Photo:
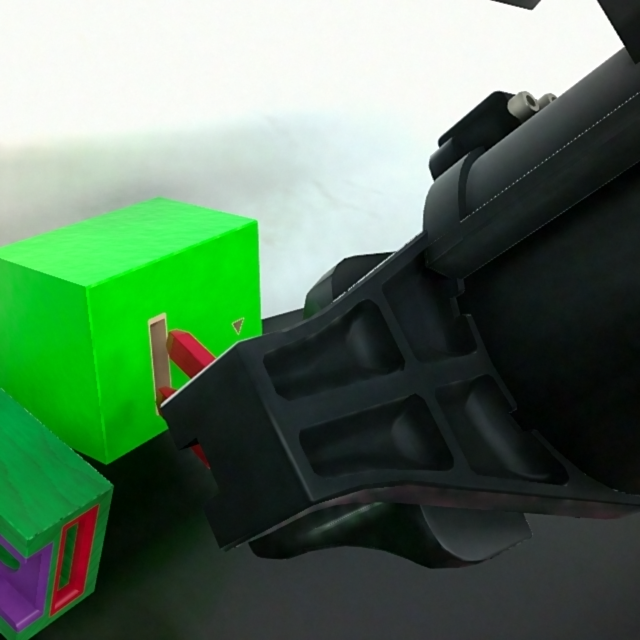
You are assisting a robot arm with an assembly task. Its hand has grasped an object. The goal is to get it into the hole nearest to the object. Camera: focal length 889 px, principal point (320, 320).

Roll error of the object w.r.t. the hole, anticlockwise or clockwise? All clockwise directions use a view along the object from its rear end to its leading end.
clockwise

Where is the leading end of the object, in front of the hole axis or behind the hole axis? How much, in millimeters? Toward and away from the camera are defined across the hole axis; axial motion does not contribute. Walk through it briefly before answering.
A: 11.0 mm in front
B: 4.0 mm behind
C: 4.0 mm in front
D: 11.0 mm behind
Leading end at (165, 366), hole at (161, 364)
Gap along the axis ≈ 11.2 mm
Pushed straight in, it lands at (135, 354)
Its miss has a component of 27.1 px toward the viewer
Scale that way ≈ 2.47 px/mm
Offset = 27.1 / 2.47 = 11.0 mm
Answer: A

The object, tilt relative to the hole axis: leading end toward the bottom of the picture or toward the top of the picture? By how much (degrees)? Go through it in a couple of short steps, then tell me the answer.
Leading end at (165, 366)
10 mm back along its center line: (187, 387)
If it were straight, that would be at (193, 376)
The difference has a component of 12.9 px toward the bottom of the picture
At about 3.92 px/mm, that's 12.9 / 3.92 = 3.3 mm
Its rear end leans asin(3.3 / 10) = 19° that way, so its leading end points toward the top of the picture
Answer: 19 deg up

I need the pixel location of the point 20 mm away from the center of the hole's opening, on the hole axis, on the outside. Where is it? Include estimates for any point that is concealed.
(214, 384)

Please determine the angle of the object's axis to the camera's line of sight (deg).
52
